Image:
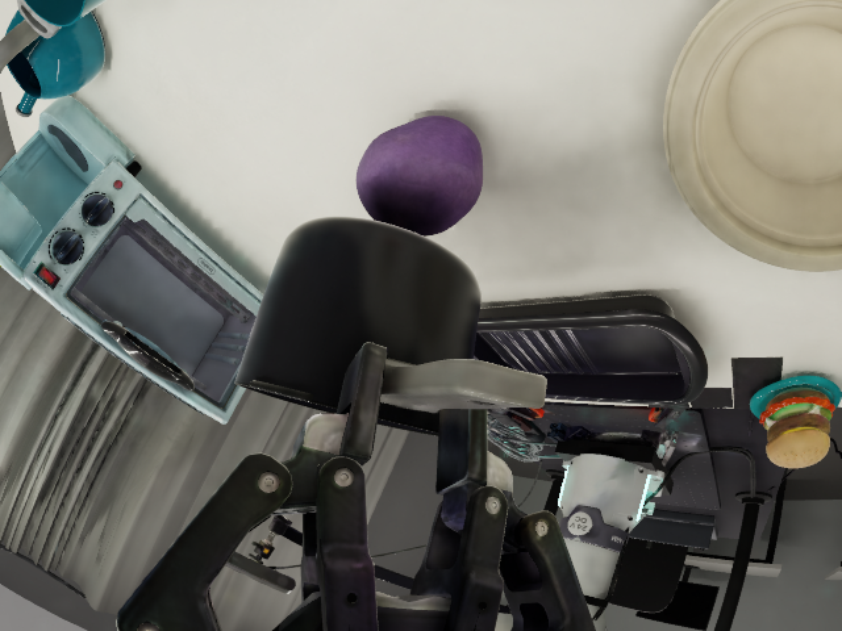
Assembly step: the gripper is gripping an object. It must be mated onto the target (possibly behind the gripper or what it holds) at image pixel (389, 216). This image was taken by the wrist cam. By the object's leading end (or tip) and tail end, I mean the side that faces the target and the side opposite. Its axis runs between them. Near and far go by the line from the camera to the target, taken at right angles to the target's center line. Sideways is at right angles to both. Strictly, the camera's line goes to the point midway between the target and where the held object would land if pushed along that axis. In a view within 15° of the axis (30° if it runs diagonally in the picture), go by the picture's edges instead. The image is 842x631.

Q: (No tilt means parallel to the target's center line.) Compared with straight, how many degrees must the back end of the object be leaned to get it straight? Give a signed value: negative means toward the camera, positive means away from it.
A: -10.2°

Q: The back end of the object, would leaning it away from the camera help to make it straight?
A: No

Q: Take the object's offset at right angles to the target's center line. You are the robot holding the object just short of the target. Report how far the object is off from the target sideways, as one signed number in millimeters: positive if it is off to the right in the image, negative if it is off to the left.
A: +9.6 mm

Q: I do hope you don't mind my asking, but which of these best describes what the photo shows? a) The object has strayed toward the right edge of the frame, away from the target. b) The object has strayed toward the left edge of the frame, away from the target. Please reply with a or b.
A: a

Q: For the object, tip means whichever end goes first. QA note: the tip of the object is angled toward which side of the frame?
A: Left

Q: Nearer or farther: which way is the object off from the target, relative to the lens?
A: Farther
